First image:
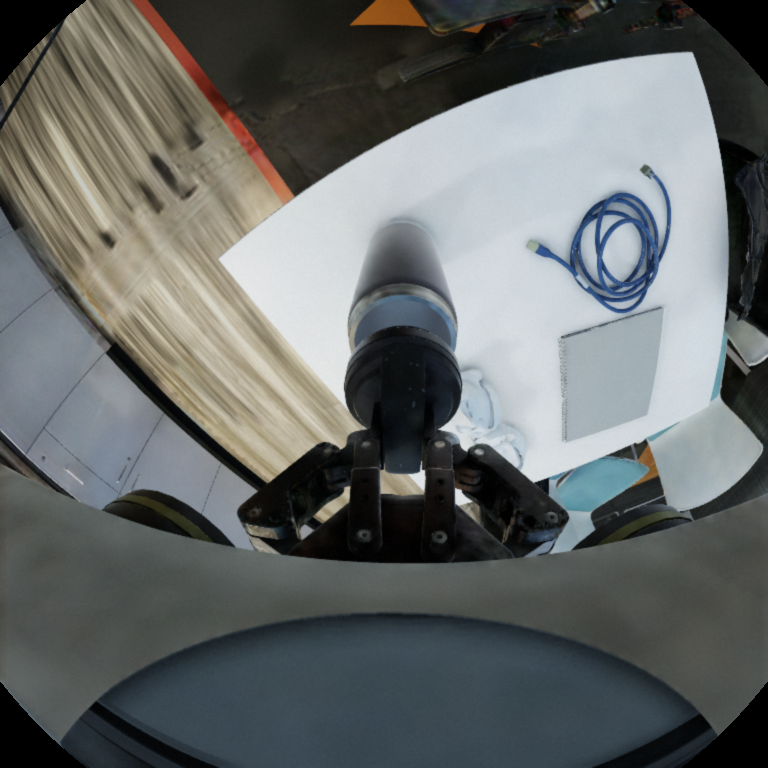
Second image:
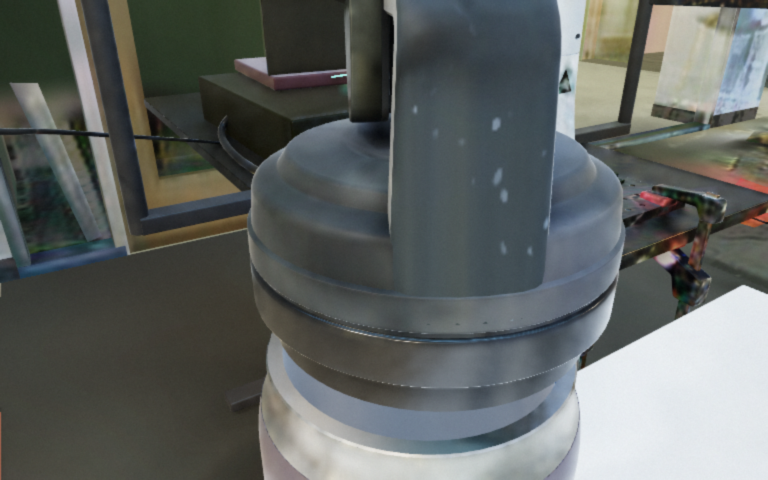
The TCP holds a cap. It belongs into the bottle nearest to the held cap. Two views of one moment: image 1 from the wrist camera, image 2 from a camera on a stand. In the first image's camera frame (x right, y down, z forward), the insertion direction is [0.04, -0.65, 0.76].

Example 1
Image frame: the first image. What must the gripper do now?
Move the cap 9.8 mm closer to the camera. Then slide it straight in.
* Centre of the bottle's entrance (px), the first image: [402, 343]
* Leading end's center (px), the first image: [403, 368]
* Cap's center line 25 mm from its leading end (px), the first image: [403, 392]
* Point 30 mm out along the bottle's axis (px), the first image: [402, 369]
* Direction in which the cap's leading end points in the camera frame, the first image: [0.05, -0.65, 0.75]
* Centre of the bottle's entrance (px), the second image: [419, 339]
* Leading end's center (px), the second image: [428, 306]
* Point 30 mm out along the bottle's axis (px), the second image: [422, 234]
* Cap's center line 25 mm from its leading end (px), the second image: [431, 205]
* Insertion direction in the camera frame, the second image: [0.00, 0.91, 0.42]
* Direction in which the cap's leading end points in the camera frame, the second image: [0.00, 0.91, 0.42]
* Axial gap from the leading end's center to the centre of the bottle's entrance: 16.1 mm
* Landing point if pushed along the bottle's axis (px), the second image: [425, 363]
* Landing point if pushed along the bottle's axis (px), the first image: [403, 354]
